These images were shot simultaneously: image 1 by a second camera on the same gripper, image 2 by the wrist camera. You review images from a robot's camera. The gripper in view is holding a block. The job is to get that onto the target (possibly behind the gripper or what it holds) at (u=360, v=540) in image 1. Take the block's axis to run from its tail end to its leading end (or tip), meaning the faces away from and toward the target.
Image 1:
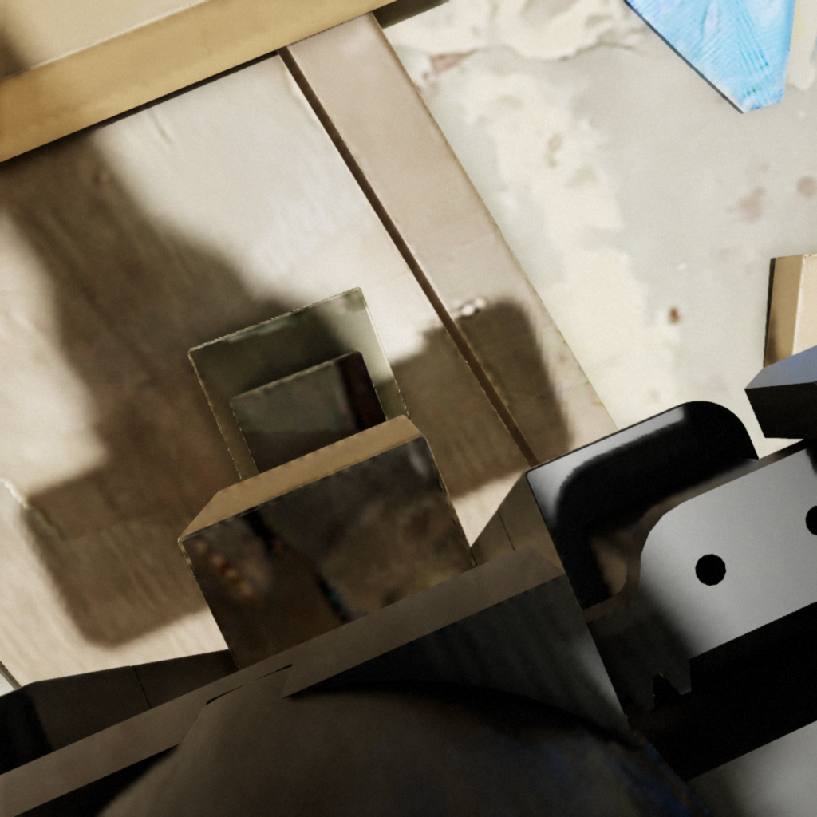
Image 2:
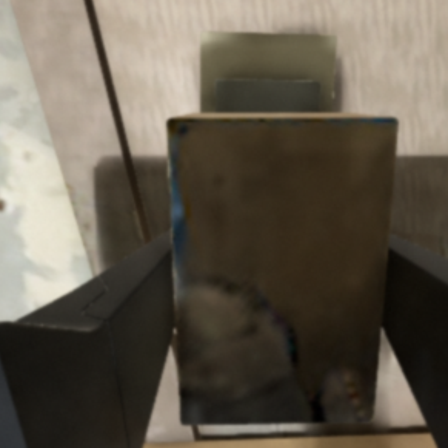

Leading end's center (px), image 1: x=371, y=590
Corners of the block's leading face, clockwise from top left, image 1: x=215, y=491, x=404, y=412, x=513, y=680, x=338, y=759
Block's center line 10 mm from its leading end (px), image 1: x=372, y=606
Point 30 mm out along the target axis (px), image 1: x=365, y=577
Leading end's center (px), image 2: x=268, y=232
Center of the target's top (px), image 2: x=263, y=214
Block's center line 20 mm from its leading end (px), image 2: x=273, y=256
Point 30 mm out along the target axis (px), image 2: x=268, y=239
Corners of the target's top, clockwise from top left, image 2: x=214, y=77, x=322, y=80, x=307, y=333, x=212, y=332
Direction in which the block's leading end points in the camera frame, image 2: [-0.02, -0.21, 0.98]
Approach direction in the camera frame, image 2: [-0.01, -0.20, 0.98]
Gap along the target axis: 31.7 mm
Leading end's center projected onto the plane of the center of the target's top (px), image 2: x=263, y=207
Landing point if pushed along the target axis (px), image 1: x=365, y=548
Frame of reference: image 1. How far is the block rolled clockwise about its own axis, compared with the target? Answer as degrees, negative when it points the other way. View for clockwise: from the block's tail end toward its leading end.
-1
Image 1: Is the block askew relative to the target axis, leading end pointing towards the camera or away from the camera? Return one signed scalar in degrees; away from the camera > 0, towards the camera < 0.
1
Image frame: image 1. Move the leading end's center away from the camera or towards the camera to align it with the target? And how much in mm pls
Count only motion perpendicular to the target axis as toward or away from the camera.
2.9 mm towards
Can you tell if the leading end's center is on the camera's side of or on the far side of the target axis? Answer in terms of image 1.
Far side
